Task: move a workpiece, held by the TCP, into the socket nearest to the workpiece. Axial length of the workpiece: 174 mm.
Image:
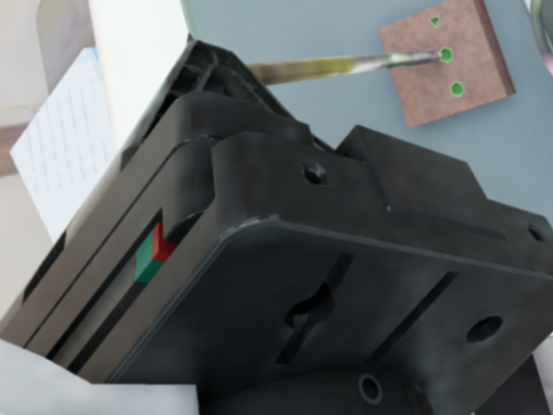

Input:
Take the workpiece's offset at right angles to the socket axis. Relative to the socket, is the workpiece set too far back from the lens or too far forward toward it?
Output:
Too far forward toward the lens, 2 mm.
